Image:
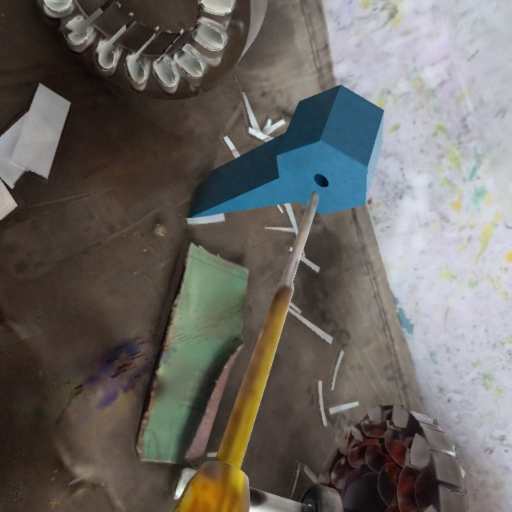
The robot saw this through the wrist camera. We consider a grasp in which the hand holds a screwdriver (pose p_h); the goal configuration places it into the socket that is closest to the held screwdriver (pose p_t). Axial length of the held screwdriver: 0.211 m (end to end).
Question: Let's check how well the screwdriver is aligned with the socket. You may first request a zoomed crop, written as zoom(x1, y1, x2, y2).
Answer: zoom(270, 110, 400, 240)
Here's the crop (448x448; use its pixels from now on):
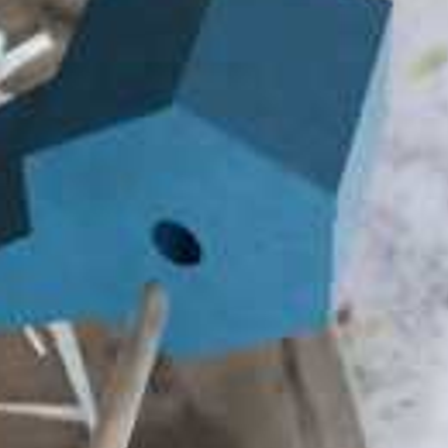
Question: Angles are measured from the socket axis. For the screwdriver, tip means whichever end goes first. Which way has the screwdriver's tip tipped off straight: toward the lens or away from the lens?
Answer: Away from the lens, by 9.3°.
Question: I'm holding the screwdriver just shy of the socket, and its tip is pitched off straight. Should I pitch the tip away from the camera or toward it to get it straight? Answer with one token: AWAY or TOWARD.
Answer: TOWARD
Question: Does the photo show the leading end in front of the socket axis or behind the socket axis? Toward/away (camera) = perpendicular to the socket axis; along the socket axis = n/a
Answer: in front
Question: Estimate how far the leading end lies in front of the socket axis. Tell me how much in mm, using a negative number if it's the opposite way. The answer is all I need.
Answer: 7.5
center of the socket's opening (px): (176, 243)
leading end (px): (159, 287)
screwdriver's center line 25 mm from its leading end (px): (110, 437)
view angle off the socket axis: 46.8 deg
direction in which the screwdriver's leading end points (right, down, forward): [0.27, -0.68, 0.68]
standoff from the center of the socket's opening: 14.0 mm
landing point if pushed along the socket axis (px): (190, 199)
